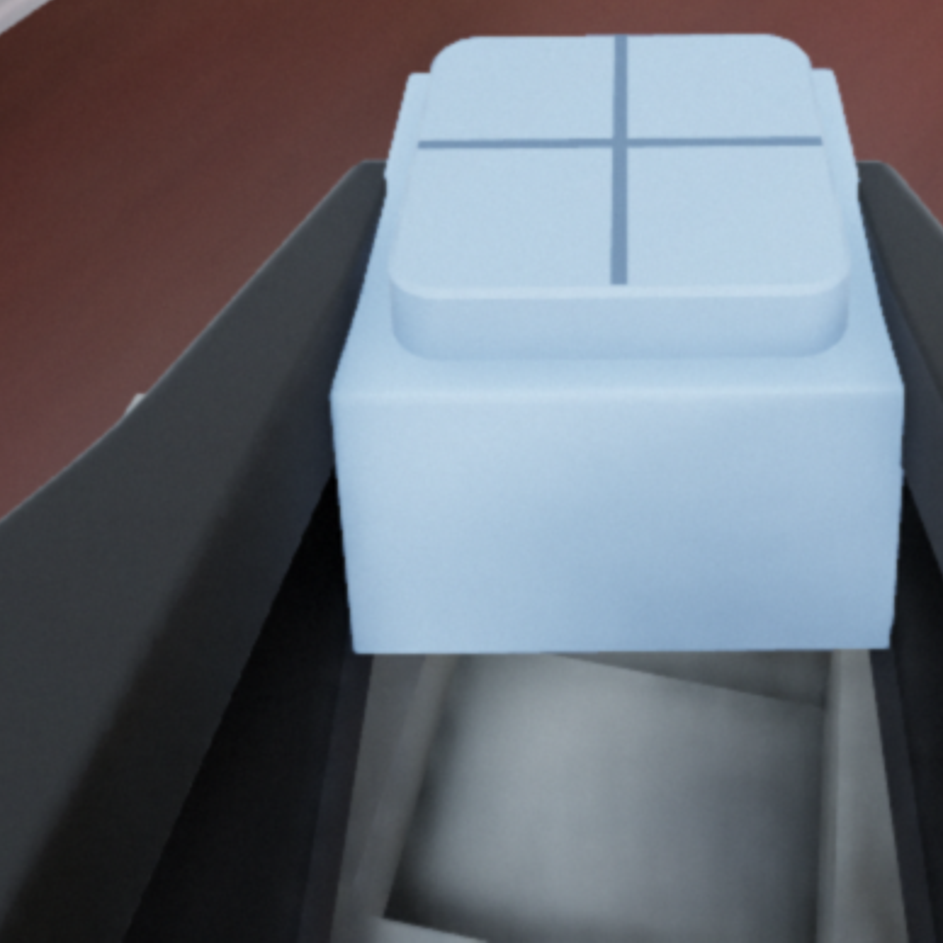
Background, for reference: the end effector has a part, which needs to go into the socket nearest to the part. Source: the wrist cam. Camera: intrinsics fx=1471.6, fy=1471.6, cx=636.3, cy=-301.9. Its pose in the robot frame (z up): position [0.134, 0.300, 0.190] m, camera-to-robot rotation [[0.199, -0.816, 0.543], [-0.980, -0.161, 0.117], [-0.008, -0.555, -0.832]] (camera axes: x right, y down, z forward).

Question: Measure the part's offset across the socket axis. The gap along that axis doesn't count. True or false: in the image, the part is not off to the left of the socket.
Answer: False

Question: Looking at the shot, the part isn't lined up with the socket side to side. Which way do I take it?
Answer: Right
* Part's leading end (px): (623, 438)

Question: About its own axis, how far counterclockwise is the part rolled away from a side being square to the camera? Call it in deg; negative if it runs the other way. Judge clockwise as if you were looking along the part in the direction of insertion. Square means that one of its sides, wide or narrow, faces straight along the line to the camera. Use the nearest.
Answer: -1

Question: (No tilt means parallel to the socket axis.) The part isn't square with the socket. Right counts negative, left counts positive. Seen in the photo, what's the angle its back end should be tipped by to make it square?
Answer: -4°

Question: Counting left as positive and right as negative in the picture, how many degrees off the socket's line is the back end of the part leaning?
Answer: 4°

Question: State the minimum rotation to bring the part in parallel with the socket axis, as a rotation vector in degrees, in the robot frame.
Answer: [3, 1, -3]

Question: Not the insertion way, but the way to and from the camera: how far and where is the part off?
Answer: 2.1 mm too close to the camera

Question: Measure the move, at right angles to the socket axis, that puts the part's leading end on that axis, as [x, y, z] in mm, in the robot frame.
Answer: [1.8, -1.6, -1.3]
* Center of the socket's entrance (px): (623, 728)

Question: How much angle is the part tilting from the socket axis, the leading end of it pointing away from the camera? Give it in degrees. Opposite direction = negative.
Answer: 1

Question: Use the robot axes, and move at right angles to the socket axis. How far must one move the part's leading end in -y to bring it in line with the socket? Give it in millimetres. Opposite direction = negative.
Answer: 1.6

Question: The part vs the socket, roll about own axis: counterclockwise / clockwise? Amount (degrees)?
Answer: 9° counterclockwise

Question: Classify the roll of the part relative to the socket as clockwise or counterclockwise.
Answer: Counterclockwise
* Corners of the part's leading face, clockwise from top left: (422, 281), (825, 277), (893, 651), (351, 656)
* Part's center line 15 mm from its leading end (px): (621, 259)

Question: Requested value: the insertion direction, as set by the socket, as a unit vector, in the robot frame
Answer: [-0.62, -0.05, -0.78]
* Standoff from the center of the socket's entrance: 29.7 mm

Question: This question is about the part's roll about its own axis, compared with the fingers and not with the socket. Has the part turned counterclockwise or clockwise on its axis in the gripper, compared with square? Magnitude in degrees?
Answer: 1° counterclockwise
